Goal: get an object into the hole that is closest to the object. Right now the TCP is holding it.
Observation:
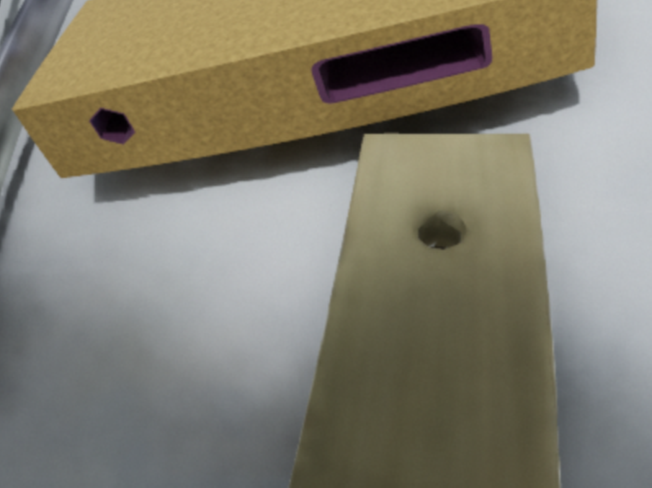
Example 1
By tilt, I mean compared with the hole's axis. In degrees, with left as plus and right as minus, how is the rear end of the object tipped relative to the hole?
+10°

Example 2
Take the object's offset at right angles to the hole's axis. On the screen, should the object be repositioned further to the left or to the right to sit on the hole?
It should be repositioned further to the left.

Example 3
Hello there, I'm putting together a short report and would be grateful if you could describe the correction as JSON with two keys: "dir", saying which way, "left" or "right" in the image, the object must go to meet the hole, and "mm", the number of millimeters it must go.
{"dir": "left", "mm": 3}

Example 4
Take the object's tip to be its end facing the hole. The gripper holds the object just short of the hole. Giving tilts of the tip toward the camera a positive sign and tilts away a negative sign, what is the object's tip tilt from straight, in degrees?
-10°

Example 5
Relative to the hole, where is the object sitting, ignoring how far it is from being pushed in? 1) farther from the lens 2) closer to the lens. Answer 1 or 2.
1

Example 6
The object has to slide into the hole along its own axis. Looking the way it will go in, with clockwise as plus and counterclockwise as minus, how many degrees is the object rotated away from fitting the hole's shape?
+9°

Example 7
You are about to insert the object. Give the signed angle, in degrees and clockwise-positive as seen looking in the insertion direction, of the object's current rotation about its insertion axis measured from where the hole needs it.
+9°
